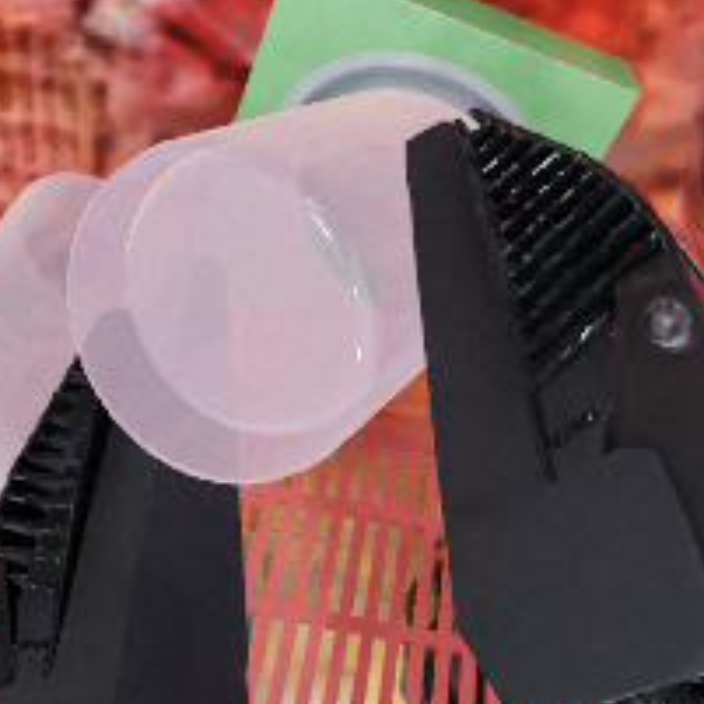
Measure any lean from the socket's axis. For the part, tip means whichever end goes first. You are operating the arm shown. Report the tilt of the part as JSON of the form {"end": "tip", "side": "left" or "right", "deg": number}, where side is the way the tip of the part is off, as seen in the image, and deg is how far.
{"end": "tip", "side": "right", "deg": 17}

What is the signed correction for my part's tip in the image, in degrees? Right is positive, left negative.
-17°

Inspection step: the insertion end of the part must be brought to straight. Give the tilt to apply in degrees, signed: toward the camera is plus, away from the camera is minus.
24°

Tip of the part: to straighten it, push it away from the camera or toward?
Toward

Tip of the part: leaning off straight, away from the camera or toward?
Away
